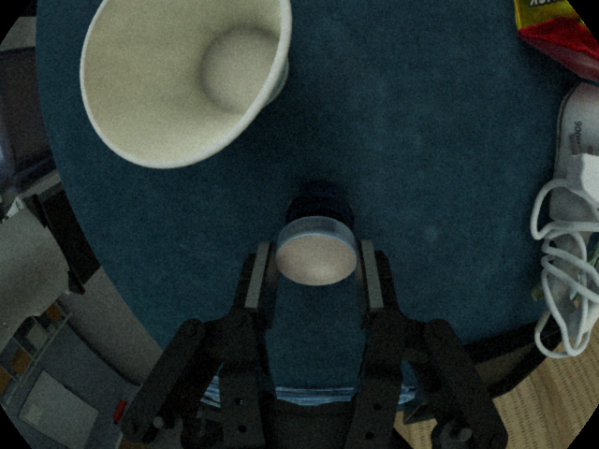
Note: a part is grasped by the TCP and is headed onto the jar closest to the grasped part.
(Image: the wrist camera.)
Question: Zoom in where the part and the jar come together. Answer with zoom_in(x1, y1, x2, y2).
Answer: zoom_in(240, 160, 390, 310)
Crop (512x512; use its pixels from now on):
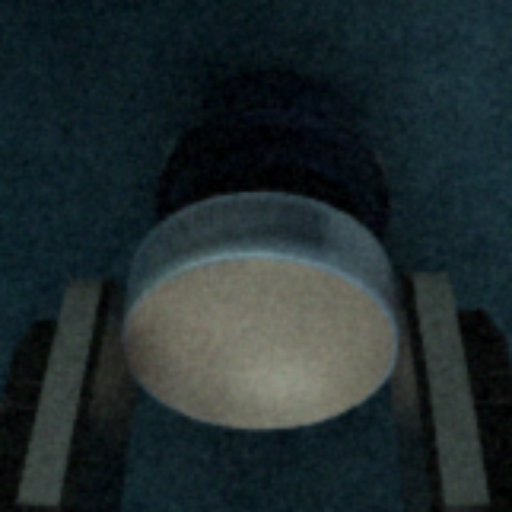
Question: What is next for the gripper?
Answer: Tilt the part's back end 12° nearer to the camera, pivoting on its leading end. Shift the part 1.6 mm to the right. Then guide it straight on.
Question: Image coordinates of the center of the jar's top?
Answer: (271,251)
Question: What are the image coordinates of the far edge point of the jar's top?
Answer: (268,339)
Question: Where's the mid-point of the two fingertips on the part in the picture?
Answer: (259,346)
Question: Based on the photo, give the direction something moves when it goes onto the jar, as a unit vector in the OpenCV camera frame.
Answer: [0.08, -0.50, 0.86]
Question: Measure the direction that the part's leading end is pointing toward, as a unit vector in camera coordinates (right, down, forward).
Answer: [0.06, -0.68, 0.73]
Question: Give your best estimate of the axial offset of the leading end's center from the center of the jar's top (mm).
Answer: 11.4
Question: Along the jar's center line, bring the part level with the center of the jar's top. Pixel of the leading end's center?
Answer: (262,251)
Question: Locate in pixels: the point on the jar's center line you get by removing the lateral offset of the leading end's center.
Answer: (271,291)
